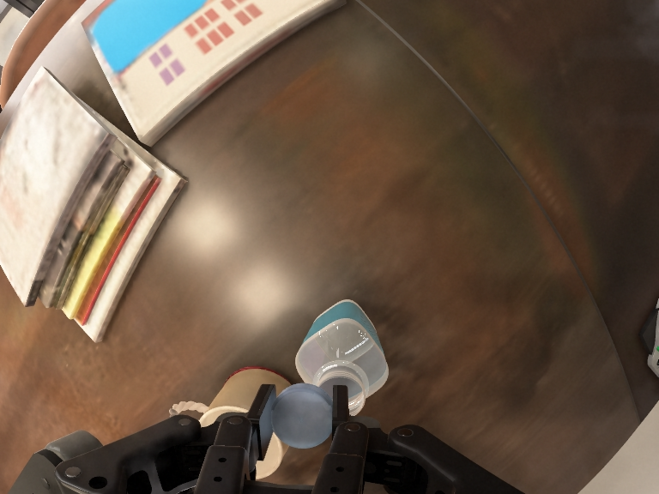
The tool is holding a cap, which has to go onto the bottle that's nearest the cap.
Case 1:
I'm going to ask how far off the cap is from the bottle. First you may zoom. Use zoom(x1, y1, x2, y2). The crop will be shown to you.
zoom(220, 310, 390, 480)
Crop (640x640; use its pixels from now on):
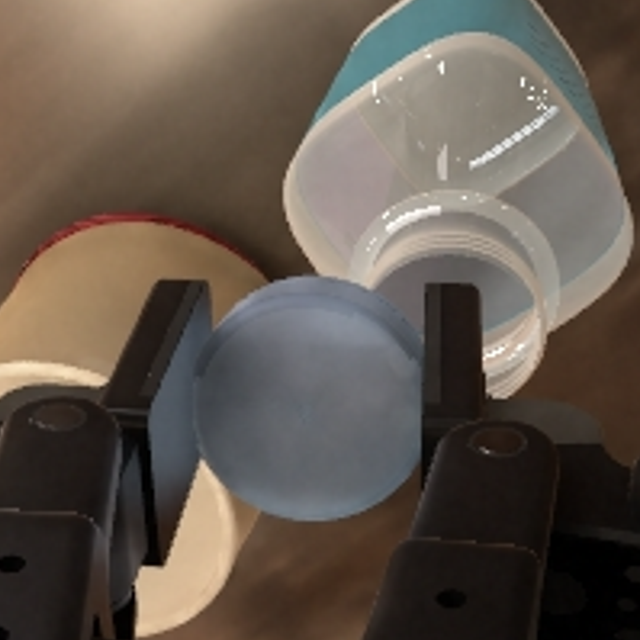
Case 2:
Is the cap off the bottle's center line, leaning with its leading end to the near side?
no
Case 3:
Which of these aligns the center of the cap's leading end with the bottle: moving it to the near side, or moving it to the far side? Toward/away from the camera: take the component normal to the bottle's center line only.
near side
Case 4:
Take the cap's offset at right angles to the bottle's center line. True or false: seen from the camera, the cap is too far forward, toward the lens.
False
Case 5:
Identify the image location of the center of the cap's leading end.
[317, 384]
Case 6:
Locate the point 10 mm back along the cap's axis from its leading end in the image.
[311, 401]
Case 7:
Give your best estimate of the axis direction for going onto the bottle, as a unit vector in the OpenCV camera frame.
[0.06, 0.01, 1.00]
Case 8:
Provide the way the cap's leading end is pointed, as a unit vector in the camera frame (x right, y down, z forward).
[0.00, 0.27, 0.96]
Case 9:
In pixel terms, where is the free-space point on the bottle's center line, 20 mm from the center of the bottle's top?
[444, 400]
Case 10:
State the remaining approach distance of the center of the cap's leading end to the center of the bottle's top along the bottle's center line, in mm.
9 mm
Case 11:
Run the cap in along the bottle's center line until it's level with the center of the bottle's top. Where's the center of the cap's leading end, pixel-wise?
[325, 357]
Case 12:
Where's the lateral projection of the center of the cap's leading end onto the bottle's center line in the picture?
[447, 360]
